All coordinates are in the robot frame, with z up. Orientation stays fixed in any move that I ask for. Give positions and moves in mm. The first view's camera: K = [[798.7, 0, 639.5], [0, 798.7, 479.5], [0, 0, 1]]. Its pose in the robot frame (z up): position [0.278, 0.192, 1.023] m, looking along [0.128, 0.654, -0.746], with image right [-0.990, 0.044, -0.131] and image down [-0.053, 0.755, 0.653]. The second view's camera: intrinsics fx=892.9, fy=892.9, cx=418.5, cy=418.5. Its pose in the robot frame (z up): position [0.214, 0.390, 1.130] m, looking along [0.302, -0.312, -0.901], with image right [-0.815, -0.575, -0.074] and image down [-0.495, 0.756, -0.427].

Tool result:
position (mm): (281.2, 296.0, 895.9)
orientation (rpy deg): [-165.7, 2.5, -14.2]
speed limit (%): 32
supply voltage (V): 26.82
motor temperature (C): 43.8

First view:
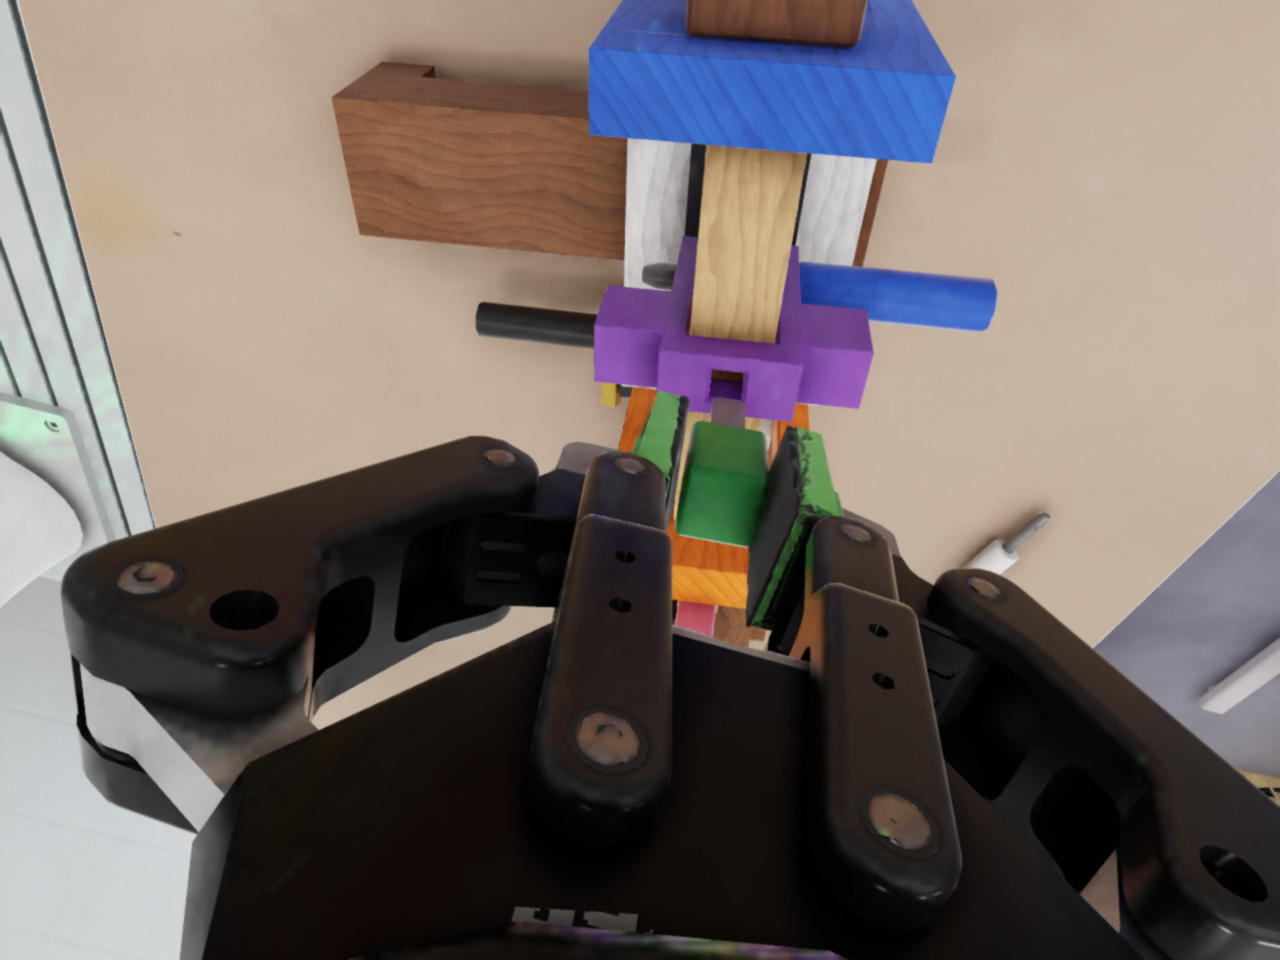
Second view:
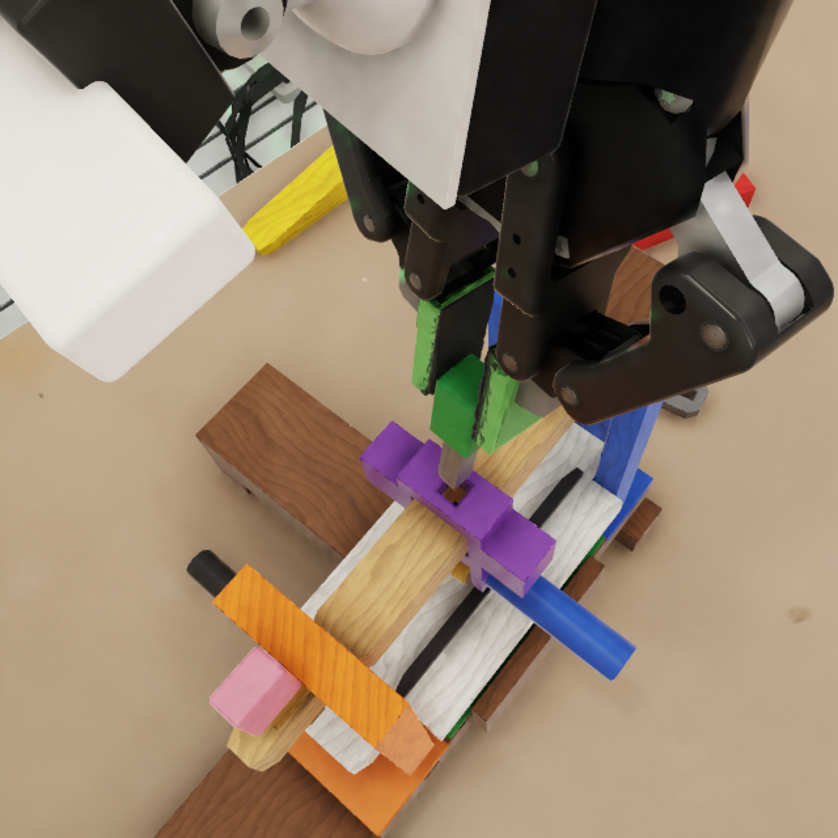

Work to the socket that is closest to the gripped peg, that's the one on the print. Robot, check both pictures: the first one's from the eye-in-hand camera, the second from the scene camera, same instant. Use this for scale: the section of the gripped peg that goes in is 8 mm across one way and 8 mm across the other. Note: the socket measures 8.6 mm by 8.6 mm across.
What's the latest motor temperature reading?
43.8 C
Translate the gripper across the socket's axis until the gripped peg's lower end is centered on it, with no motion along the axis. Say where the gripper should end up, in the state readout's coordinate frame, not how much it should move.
(281.7, 295.5, 895.9)
